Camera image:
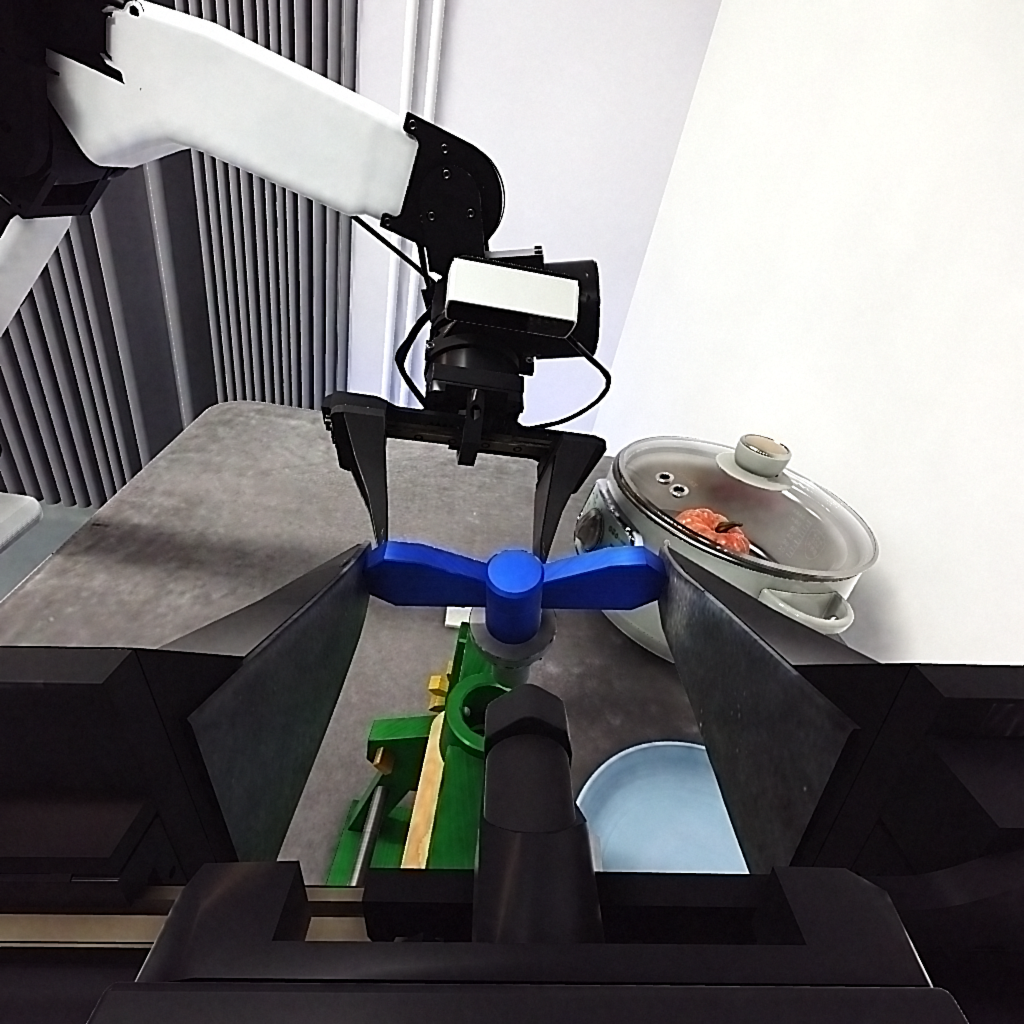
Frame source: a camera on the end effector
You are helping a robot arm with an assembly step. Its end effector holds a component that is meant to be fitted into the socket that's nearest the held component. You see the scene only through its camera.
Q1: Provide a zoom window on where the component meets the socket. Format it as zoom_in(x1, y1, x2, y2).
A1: zoom_in(410, 540, 660, 790)
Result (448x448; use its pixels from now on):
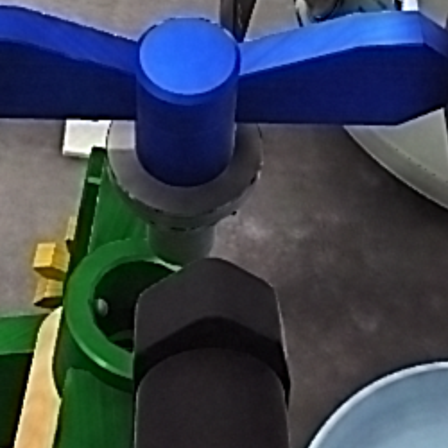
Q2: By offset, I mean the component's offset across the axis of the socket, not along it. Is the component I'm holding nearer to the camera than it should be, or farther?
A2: It's farther than it should be.
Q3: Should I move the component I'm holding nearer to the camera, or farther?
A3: I should move it nearer.
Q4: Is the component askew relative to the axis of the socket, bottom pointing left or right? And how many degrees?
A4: 7 degrees right
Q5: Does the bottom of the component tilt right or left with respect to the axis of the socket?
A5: Right
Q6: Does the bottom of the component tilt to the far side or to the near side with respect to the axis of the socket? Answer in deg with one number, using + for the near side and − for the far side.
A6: -16
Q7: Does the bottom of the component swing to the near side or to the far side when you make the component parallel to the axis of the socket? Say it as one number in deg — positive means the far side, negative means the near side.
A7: -16
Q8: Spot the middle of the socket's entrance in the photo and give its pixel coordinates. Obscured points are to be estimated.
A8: (147, 303)
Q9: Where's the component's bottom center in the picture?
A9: (181, 237)
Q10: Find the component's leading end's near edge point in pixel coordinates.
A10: (173, 269)
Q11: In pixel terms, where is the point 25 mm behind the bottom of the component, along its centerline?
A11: (183, 161)
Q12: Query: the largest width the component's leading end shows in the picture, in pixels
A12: 69
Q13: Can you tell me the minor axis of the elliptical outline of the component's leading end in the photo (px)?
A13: 64
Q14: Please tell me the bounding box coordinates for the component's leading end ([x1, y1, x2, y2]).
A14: [146, 206, 215, 270]
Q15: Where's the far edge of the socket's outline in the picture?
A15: (159, 259)
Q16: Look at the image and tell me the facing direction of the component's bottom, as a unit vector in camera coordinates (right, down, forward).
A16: [-0.02, 0.69, 0.72]
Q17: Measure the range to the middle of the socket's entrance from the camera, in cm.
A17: 18.2 cm
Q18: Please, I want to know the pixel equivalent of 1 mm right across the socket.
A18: 5.5
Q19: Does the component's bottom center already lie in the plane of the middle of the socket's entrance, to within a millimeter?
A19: No
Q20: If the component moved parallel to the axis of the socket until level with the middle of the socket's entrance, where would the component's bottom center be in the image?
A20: (165, 292)
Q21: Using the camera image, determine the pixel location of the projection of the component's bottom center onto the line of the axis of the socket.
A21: (162, 247)
